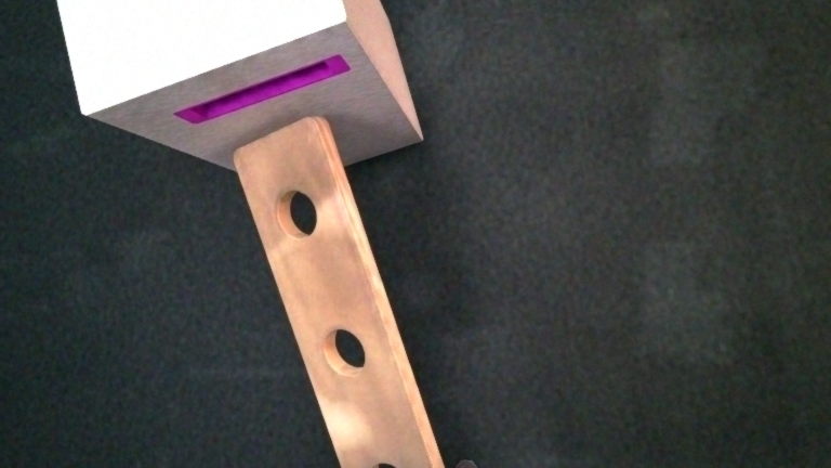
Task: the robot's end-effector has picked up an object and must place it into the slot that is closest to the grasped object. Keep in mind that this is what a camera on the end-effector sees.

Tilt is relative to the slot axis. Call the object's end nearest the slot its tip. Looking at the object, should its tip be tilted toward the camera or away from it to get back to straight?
away
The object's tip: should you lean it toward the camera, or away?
away
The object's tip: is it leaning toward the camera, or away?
toward
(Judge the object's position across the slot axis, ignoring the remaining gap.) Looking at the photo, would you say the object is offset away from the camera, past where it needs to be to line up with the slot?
Yes
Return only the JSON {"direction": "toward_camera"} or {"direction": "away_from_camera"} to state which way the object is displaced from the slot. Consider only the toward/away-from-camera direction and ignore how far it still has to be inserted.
{"direction": "away_from_camera"}
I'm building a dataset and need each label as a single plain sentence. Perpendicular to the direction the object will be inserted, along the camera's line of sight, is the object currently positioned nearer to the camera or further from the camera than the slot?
It is positioned further from the camera.
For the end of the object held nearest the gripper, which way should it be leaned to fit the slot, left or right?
left
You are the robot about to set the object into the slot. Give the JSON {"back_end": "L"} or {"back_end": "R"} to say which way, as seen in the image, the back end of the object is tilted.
{"back_end": "R"}
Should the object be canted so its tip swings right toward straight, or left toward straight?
Right
